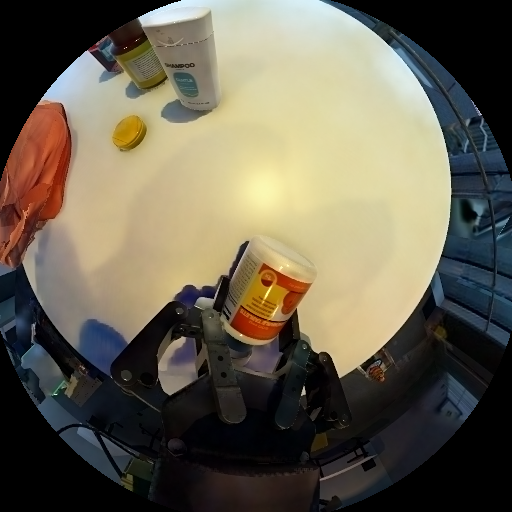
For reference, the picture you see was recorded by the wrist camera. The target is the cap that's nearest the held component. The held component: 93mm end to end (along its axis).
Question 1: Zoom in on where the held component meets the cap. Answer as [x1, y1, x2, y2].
[120, 180, 330, 390]
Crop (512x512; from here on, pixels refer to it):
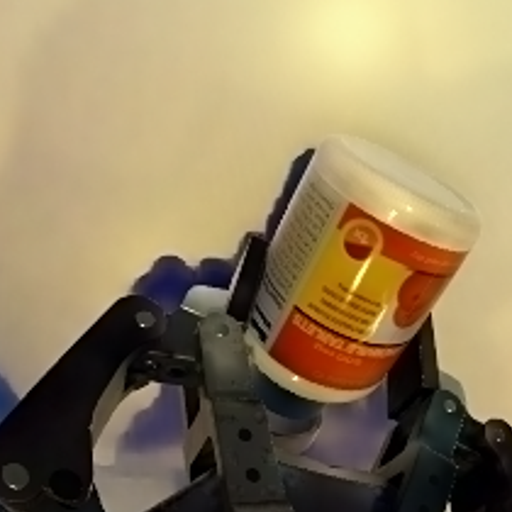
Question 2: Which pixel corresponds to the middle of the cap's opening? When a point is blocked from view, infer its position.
(277, 404)
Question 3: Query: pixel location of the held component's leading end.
(285, 384)
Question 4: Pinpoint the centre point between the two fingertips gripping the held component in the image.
(334, 286)
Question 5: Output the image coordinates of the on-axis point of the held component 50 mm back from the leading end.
(345, 284)
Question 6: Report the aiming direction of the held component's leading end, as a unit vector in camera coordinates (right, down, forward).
[-0.44, 0.86, 0.26]
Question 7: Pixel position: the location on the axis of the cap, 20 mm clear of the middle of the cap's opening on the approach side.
(292, 368)
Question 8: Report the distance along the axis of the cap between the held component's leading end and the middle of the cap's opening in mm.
18 mm
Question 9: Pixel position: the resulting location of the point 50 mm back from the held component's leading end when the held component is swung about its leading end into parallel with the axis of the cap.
(329, 271)
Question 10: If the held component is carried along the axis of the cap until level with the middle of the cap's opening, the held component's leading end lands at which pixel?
(272, 417)
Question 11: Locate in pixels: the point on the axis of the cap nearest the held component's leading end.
(290, 372)
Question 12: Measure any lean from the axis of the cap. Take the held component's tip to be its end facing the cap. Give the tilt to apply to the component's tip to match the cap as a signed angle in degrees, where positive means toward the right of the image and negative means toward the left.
+8°
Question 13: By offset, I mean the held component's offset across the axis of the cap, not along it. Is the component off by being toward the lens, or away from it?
Toward the lens, 10 mm.
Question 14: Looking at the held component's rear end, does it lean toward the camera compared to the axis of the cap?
yes
